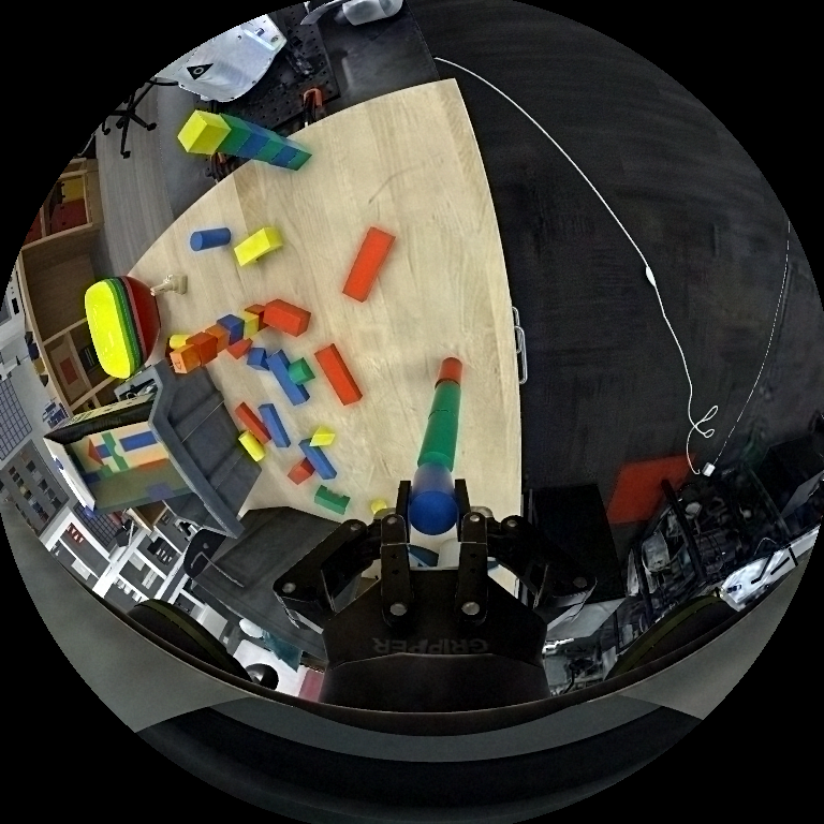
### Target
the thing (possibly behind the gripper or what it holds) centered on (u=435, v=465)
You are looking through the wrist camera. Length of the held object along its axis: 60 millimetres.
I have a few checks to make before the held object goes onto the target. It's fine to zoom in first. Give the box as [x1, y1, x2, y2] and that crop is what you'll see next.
[330, 410, 500, 580]
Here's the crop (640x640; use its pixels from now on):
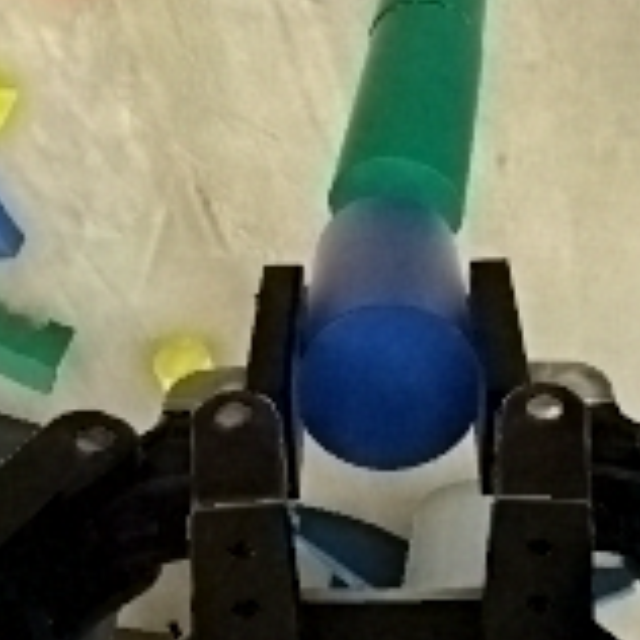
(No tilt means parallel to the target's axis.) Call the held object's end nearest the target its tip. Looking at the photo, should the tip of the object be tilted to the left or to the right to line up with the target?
To the right.
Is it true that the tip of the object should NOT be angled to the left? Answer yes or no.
yes
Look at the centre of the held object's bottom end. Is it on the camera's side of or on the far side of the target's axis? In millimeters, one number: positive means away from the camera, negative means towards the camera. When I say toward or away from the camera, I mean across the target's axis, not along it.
0.2
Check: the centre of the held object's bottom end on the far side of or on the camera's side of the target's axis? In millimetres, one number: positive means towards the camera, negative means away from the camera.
-0.2
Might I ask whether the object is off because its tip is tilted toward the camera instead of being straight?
No
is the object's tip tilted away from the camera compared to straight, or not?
yes
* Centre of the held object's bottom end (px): [386, 262]
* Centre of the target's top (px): [394, 210]
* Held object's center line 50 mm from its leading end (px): [388, 365]
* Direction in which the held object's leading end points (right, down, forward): [0.06, -0.11, 0.99]
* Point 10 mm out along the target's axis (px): [388, 243]
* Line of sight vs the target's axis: 44.3°
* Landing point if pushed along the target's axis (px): [396, 211]
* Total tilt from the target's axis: 28.0°
